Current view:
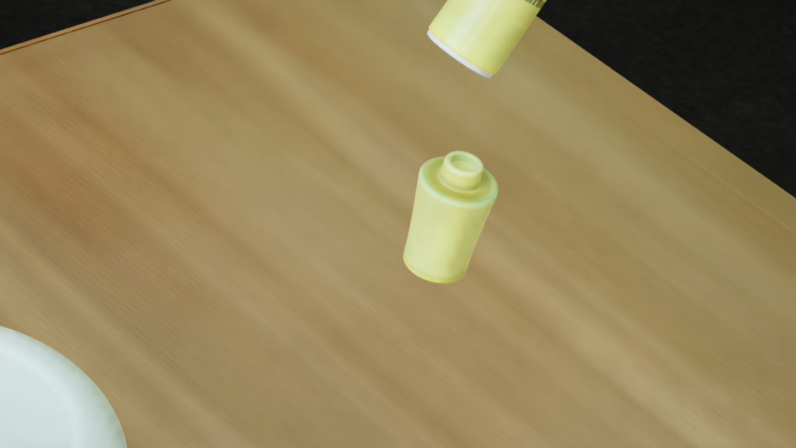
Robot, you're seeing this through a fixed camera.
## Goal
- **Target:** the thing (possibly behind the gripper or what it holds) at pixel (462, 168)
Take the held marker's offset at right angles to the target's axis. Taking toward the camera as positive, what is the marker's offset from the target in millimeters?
-5.6 mm

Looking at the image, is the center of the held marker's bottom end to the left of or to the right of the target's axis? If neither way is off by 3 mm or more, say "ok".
Left

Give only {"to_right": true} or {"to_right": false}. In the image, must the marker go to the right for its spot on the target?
{"to_right": true}

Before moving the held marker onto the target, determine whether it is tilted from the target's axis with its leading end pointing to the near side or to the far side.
Near side

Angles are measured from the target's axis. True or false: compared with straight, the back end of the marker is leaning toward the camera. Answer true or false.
false

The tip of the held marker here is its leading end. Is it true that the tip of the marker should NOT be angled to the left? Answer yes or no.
yes

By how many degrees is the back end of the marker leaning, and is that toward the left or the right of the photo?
19°, toward the right.

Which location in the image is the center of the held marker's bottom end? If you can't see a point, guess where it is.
(458, 55)

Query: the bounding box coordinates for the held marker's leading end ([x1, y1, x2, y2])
[424, 32, 491, 79]

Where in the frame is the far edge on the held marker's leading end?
(455, 47)

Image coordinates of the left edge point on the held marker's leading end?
(424, 32)

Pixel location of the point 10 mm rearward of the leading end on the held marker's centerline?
(484, 19)

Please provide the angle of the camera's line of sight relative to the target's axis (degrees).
56°

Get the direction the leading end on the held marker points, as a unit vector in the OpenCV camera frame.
[-0.57, 0.80, 0.19]

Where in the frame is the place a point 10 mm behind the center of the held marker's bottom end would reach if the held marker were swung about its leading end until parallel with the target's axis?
(468, 18)

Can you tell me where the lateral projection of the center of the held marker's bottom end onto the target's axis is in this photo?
(489, 78)

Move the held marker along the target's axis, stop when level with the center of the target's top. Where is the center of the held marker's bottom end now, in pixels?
(432, 145)
